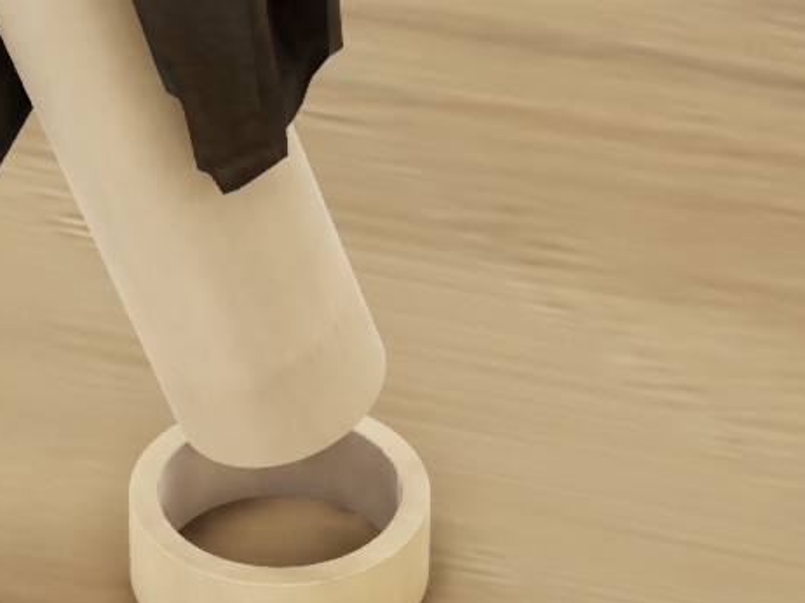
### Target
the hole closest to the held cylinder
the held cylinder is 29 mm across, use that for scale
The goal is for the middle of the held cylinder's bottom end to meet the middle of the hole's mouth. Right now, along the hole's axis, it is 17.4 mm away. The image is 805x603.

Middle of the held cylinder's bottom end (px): x=281, y=386
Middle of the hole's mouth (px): x=279, y=488
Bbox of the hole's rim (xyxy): [158, 415, 400, 565]
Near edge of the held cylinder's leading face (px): x=285, y=465
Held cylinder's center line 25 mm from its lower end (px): x=225, y=256
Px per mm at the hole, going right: 7.4
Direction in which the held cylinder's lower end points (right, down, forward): [0.28, 0.67, 0.69]
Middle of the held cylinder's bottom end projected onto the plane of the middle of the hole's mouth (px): x=281, y=488

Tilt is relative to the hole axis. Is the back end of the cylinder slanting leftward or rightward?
It slants leftward.

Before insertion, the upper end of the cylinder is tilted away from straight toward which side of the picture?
Left

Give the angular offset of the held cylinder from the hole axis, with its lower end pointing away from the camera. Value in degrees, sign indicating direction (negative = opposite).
8

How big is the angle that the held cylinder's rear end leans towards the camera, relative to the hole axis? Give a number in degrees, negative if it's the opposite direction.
8
